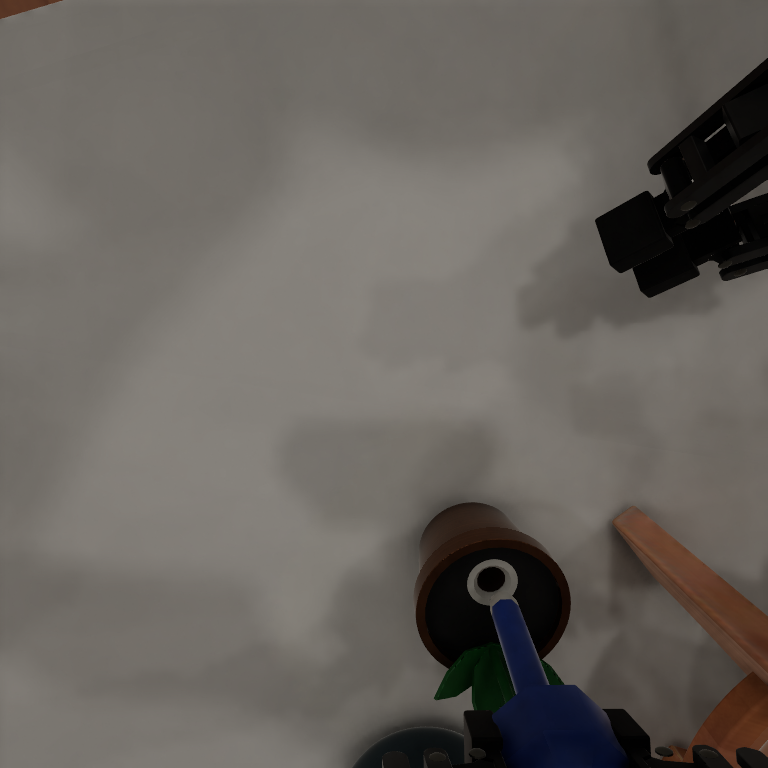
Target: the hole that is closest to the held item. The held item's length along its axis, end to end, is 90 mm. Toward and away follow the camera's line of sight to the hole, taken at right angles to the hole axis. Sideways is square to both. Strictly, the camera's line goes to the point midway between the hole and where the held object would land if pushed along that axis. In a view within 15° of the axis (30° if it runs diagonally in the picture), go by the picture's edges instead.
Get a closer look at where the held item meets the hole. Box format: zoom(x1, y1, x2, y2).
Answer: zoom(400, 520, 560, 680)
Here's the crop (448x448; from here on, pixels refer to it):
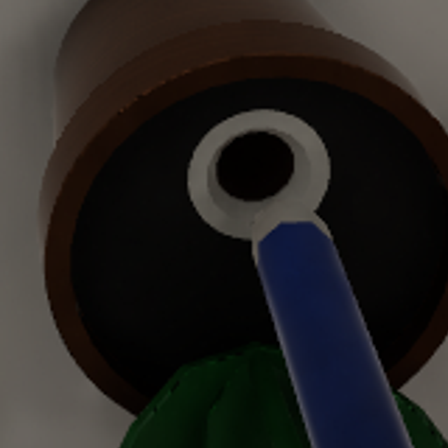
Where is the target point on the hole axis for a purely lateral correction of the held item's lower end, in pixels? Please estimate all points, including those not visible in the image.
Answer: (299, 269)
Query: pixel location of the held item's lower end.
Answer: (284, 225)
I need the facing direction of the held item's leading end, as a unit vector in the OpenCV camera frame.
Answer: [-0.01, -0.22, 0.97]
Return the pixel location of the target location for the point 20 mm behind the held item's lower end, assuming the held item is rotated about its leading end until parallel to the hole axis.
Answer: (324, 315)
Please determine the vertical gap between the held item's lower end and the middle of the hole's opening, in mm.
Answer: 24.2
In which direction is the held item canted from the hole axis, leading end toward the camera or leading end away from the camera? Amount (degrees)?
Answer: 1° away
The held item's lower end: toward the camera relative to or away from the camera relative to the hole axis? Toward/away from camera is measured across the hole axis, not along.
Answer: Toward
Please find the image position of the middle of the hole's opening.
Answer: (258, 175)
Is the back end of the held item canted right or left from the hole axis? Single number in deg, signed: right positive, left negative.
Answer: -3
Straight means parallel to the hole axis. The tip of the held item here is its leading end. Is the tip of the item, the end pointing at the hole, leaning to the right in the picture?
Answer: Yes
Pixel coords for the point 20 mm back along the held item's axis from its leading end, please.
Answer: (316, 315)
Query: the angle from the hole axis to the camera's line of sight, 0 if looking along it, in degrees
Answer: 33
